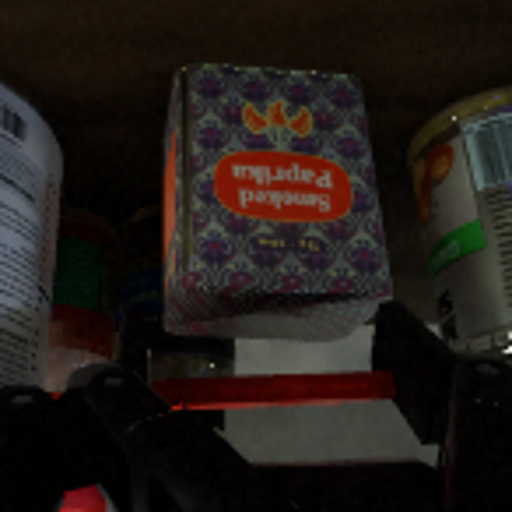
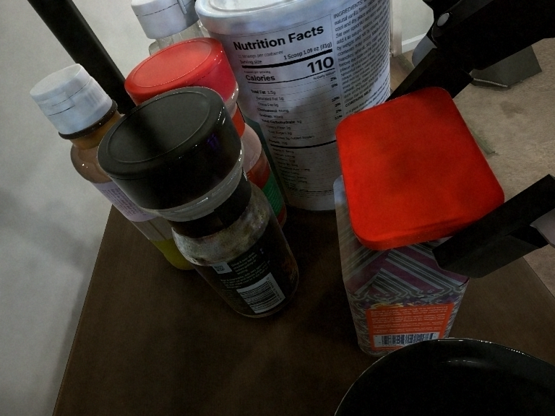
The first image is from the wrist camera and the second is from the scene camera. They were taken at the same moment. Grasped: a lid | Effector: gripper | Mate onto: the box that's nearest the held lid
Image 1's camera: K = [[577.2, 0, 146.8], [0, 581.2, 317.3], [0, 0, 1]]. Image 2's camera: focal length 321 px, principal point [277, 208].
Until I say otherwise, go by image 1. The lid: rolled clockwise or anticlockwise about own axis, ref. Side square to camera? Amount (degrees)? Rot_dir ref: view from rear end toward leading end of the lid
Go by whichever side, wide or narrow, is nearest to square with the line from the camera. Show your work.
Across its leading end, its midline runs from [150, 384] to [366, 377]
Square to the camera, that would run from [151, 386] to [375, 375]
So it's rolled about 15° clockwise
Answer: clockwise, 15°
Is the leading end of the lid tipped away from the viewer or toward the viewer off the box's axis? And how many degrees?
toward, 11°
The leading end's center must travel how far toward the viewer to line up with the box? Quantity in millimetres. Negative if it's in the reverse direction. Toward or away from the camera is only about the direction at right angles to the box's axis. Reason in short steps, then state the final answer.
Image 1: leading end at [259, 381], box at [270, 315]
Image 2: leading end at [405, 167], box at [391, 220]
Let g be the gap along the axis, d the offset away from image 1's camera, and s the offset to the right in image 1
s ≈ -4.3 mm
In image 1 it looks 18.3 mm out along the axis: 0.93 g + 0.36 d = 18.3
In image 2 it looks 5.2 mm across the axis (right is positive): -0.89 d + 0.46 s = 5.2
Solving: g = 22.8 mm, d = -8.1 mm
Answer: -8.1
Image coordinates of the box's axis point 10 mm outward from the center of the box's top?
[272, 346]
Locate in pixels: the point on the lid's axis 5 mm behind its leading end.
[261, 399]
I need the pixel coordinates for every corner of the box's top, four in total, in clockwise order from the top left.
[177, 281], [403, 290], [342, 341], [162, 335]
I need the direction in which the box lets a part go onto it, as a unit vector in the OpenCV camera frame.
[0.01, -0.93, 0.36]
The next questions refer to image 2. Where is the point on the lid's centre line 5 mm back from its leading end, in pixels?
[403, 159]
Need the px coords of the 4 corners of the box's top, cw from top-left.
[330, 176], [426, 159], [480, 284], [347, 298]
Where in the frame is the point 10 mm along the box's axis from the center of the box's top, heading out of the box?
[391, 205]
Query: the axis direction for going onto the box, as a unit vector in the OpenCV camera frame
[0.27, 0.62, 0.74]
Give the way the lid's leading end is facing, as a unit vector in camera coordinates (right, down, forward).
[0.43, 0.54, 0.73]
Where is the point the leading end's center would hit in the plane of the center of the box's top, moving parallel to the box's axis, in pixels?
[404, 206]
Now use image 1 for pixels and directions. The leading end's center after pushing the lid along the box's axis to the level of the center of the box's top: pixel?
[255, 306]
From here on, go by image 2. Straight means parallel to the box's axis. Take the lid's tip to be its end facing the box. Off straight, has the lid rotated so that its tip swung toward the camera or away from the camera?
Away from the camera
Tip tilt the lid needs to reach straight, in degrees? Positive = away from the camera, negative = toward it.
-6°
